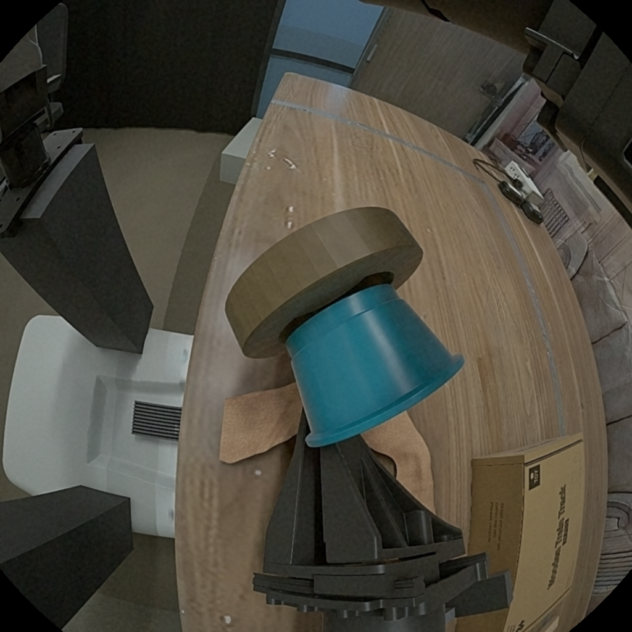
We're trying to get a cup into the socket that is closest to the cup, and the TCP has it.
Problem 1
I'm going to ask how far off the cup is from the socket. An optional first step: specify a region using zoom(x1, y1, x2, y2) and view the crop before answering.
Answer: zoom(230, 190, 430, 390)
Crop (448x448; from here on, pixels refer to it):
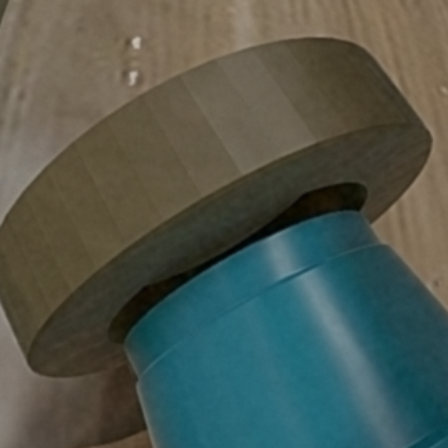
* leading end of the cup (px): [247, 288]
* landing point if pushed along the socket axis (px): [236, 269]
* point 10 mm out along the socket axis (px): [265, 311]

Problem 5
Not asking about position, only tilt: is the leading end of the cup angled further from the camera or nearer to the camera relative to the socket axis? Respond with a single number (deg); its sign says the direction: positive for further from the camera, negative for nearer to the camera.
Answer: +1
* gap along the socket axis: 4.5 mm
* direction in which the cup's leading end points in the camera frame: [-0.45, -0.85, 0.26]

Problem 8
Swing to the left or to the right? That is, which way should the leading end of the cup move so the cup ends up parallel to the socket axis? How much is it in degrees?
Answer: 1° left

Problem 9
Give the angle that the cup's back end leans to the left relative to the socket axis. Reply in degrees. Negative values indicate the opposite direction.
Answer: +1

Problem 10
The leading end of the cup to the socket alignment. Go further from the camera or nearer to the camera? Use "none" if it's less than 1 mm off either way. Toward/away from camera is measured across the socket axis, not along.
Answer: further

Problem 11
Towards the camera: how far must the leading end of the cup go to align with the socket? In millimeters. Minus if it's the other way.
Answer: -3.2
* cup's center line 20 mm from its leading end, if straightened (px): [297, 375]
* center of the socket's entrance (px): [241, 270]
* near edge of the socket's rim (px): [220, 233]
